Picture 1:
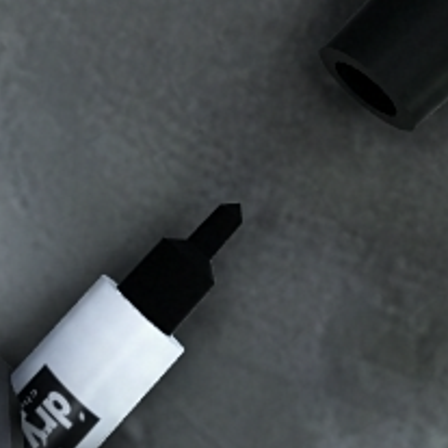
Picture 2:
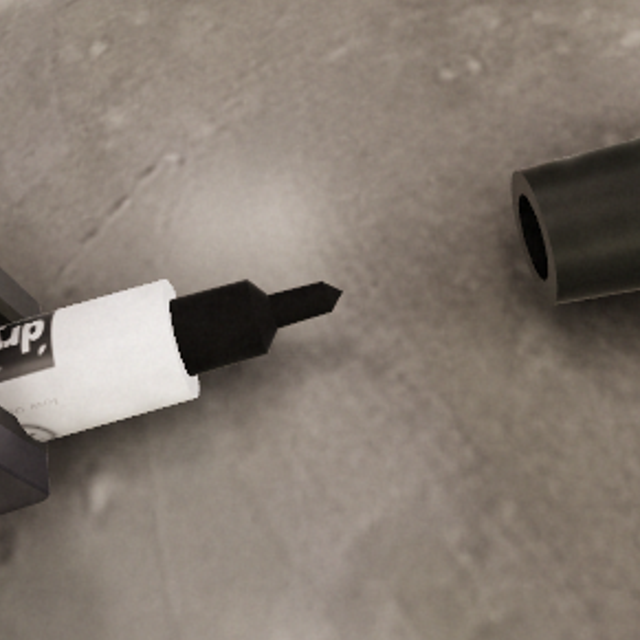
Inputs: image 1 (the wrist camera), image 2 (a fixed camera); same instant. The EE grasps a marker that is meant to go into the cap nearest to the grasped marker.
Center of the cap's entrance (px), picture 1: (365, 88)
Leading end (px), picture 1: (240, 203)
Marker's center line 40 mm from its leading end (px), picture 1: (54, 409)
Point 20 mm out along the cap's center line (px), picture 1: (261, 186)
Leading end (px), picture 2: (342, 291)
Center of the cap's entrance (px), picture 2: (532, 237)
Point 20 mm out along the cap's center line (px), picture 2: (367, 273)
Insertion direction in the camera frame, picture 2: [0.97, -0.23, -0.12]
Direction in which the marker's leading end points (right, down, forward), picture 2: [0.96, -0.28, -0.06]
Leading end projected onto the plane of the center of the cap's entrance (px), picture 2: (533, 250)
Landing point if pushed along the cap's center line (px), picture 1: (360, 90)

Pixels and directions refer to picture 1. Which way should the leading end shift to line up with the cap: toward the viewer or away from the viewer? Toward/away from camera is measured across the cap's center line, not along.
Toward

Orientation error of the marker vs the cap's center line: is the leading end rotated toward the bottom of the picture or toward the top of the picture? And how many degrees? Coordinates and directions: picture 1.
Up, 4 degrees
